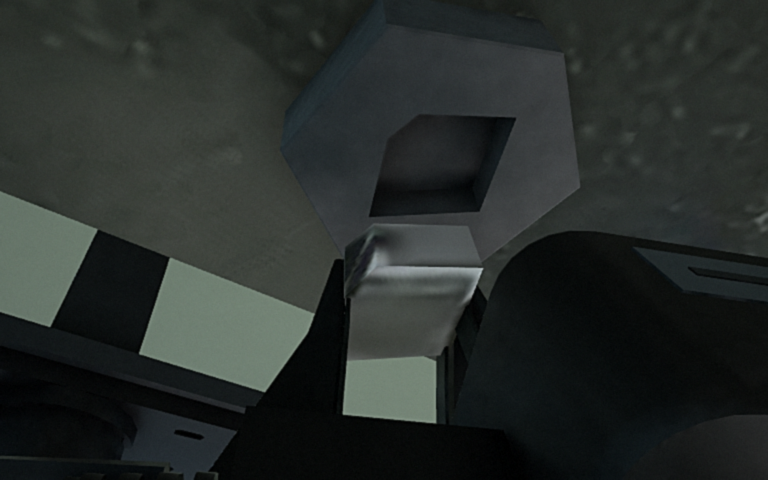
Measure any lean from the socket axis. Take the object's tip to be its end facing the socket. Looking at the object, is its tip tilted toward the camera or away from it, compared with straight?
away
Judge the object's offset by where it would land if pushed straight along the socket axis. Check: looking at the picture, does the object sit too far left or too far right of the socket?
Too far left
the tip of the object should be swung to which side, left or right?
right
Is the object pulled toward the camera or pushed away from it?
pushed
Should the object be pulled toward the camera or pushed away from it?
pulled
